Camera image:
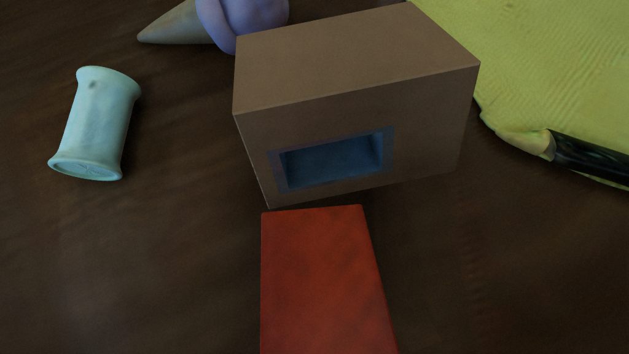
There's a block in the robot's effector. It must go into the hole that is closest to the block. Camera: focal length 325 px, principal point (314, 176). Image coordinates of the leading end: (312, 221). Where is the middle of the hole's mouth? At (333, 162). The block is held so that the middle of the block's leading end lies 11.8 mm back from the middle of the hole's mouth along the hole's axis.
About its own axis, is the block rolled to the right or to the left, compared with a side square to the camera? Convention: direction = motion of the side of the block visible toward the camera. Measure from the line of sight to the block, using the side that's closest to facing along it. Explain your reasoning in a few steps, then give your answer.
Across its leading end, its midline runs from (263, 225) to (359, 216)
Square to the camera, that would run from (264, 227) to (359, 215)
So it's rolled about 3° to the right
So: right

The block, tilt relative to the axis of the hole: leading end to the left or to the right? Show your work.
Leading end at (312, 221)
30 mm back along its center line: (325, 328)
If it were straight, that would be at (330, 324)
The difference has a component of 6.8 px to the left
At about 4.36 px/mm, that's 6.8 / 4.36 = 1.6 mm
Its back end leans asin(1.6 / 30) = 3° that way, so its leading end points to the right
So: right

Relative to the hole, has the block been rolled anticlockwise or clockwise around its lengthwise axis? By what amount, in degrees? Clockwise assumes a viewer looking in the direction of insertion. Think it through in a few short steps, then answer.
Across its leading end, its midline runs from (263, 225) to (359, 216)
Matched to the hole, that would run from (265, 228) to (359, 213)
So it's rolled about 7° clockwise
So: clockwise, 7°

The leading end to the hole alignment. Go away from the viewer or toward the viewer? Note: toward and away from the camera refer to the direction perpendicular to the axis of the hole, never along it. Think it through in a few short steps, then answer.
Leading end at (312, 221), hole at (333, 162)
Gap along the axis ≈ 11.8 mm
Pushed straight in, it lands at (307, 192)
Its miss has a component of 23.4 px away from the viewer
Scale that way ≈ 2.29 px/mm
Offset = 23.4 / 2.29 = 10.2 mm
So: toward

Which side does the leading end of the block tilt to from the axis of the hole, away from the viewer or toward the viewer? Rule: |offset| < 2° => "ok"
toward

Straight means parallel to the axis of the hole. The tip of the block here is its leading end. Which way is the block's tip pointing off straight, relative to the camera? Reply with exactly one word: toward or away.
toward
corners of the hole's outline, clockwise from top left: (278, 153), (382, 131), (382, 169), (289, 189)
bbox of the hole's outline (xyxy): [278, 131, 382, 189]
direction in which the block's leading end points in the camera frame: [-0.10, -0.73, 0.68]
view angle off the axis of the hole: 43°
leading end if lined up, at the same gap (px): (341, 190)
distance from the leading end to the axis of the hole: 14.2 mm
